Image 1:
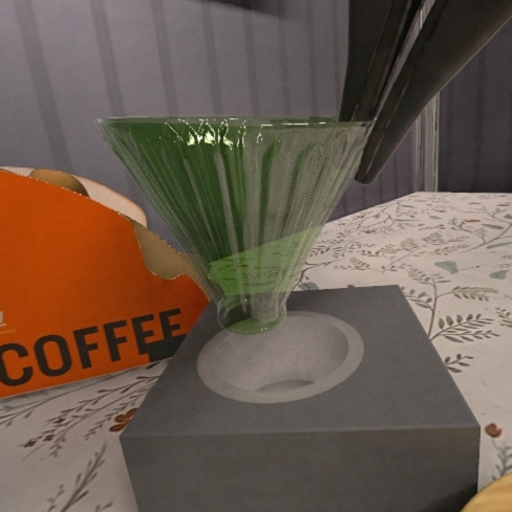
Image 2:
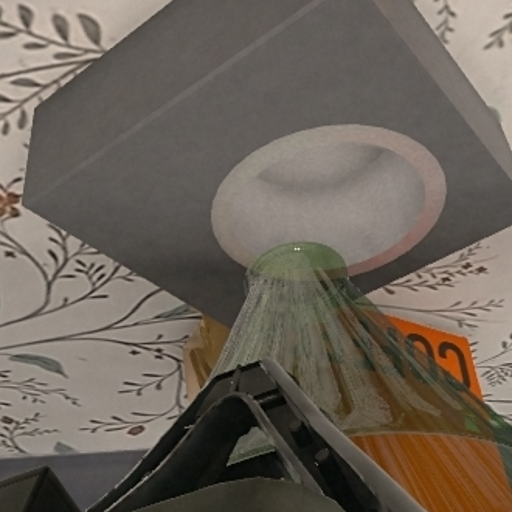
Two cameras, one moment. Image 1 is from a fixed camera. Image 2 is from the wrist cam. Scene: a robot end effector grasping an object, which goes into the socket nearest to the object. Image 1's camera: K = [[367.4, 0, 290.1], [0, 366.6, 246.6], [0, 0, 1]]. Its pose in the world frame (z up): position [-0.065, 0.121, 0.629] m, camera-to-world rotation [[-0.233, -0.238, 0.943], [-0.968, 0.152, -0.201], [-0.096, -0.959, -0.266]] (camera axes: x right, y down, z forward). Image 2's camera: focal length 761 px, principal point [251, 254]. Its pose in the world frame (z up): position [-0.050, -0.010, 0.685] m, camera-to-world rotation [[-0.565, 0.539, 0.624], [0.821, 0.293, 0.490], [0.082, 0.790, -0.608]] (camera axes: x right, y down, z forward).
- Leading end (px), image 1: [252, 316]
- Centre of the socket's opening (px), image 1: [280, 347]
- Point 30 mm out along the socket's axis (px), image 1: [271, 273]
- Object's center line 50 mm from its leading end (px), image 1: [247, 204]
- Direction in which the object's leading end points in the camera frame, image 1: [0.00, 0.93, 0.36]
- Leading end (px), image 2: [295, 277]
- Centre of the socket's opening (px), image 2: [328, 212]
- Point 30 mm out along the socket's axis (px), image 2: [346, 306]
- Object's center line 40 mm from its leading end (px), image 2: [315, 393]
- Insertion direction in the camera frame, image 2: [-0.08, -0.79, 0.61]
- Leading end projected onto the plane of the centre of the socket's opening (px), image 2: [294, 268]
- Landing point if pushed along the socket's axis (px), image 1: [253, 323]
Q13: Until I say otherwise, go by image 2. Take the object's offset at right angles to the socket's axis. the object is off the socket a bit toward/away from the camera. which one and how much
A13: away, 22.3 mm
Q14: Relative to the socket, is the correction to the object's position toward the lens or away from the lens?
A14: Toward the lens
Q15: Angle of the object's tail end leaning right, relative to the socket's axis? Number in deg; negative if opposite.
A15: +1
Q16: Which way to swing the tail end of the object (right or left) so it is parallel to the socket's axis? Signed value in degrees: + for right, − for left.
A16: -1
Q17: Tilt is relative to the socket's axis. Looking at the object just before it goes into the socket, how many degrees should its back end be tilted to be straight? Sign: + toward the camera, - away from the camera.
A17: -8°
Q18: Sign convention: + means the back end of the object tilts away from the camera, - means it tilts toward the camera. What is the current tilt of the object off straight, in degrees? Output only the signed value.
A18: -8
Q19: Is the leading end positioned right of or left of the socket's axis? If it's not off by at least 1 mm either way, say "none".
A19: Left
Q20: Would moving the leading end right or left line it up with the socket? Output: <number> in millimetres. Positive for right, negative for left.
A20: +11.8
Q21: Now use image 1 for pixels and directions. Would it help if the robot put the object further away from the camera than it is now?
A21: No
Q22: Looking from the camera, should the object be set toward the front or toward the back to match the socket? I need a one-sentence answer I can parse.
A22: It should be set toward the front.
